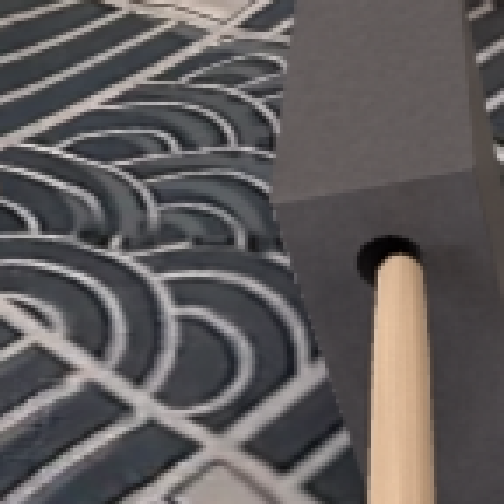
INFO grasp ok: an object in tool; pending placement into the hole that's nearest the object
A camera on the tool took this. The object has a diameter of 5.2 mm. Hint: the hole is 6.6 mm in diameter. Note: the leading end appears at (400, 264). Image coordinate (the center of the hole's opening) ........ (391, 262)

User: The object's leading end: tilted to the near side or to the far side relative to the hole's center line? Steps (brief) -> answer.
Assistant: If it were straight, the object would be seen about 38° from end-on
It's seen about 50° from end-on
Its rear end leans 50 - 38 = 12° to the far side, so its leading end points to the near side
Answer: Near side

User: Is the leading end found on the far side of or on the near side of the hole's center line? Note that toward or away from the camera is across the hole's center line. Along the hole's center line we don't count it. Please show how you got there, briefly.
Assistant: Leading end at (400, 264), hole at (391, 262)
Gap along the axis ≈ 2.9 mm
Pushed straight in, it lands at (400, 245)
Its miss has a component of 17.5 px to the near side
Scale that way ≈ 8.55 px/mm
Offset = 17.5 / 8.55 = 2.0 mm
Answer: Near side

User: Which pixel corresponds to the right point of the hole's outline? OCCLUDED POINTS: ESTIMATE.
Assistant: (427, 263)

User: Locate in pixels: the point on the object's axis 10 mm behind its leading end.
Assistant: (401, 355)

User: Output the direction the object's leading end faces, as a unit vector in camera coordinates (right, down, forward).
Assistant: [0.06, -0.75, 0.65]

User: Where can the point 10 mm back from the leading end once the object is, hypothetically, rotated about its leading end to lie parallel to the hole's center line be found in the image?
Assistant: (401, 339)

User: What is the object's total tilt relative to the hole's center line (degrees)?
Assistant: 12 degrees
